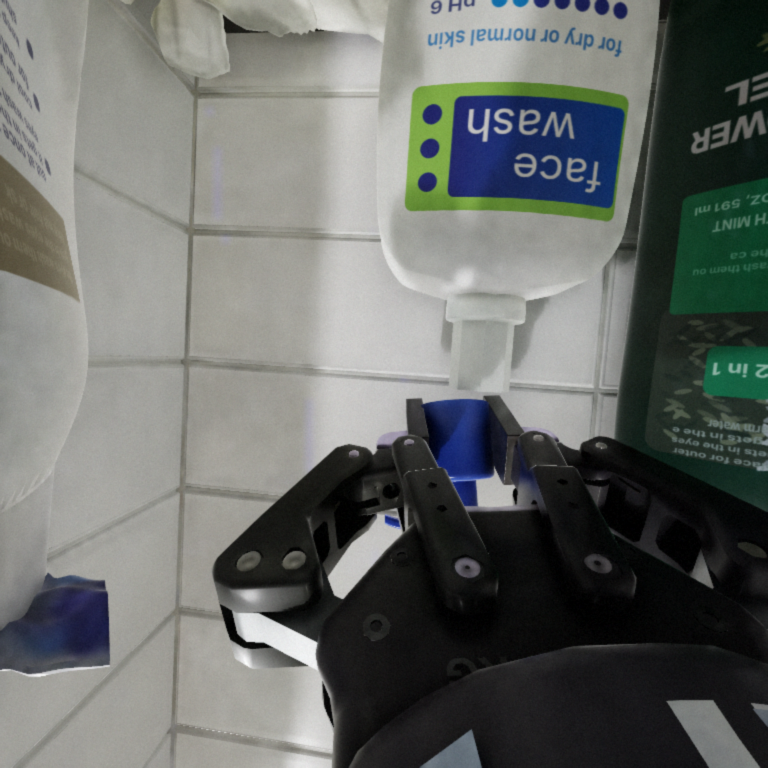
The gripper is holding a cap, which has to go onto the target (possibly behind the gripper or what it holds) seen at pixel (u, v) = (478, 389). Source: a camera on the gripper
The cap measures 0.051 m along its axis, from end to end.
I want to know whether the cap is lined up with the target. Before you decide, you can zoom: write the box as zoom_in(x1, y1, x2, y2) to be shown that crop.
zoom_in(340, 360, 510, 530)
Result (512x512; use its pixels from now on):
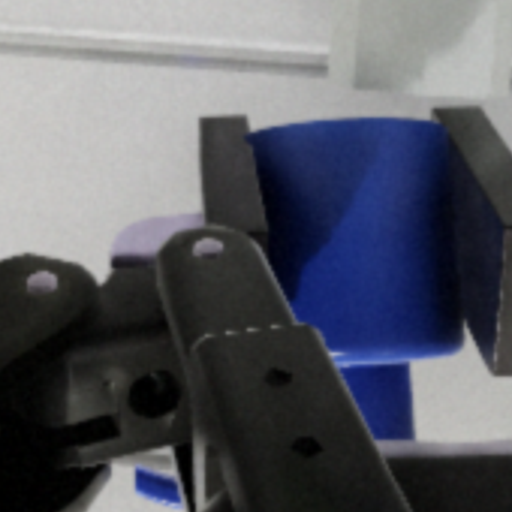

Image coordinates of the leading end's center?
(341, 134)

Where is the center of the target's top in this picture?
(416, 89)

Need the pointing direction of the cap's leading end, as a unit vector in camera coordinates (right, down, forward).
[-0.03, -0.98, 0.21]

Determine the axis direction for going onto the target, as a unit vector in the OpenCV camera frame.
[0.07, -1.00, -0.06]

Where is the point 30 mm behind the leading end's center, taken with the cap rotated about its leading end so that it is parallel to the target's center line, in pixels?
(325, 339)

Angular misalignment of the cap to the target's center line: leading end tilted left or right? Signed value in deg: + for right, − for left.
-9

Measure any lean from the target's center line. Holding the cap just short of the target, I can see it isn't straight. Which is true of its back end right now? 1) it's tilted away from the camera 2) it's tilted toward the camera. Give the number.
2

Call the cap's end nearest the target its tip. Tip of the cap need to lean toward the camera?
Yes
